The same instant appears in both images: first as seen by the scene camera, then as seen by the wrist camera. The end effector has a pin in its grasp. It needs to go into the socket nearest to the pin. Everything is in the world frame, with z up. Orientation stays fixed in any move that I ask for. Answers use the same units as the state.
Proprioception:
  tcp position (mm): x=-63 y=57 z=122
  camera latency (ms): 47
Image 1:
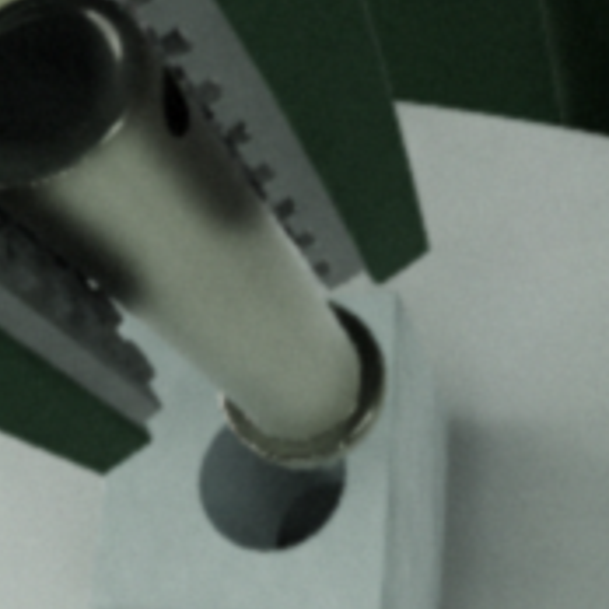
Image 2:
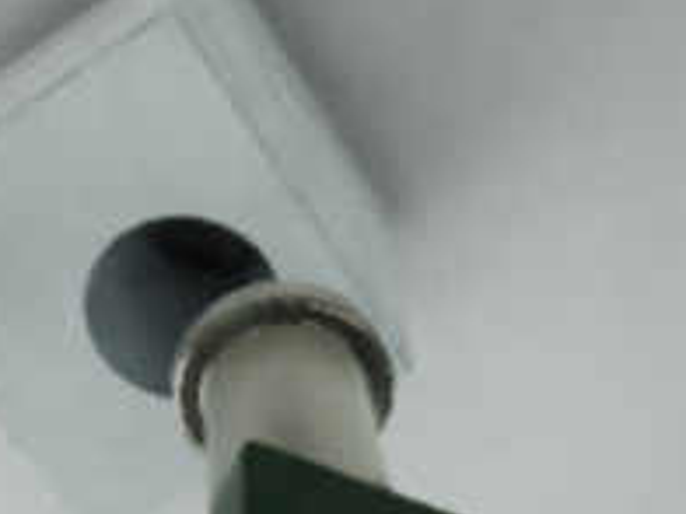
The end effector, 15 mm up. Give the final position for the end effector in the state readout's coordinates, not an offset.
x=-63 y=57 z=137
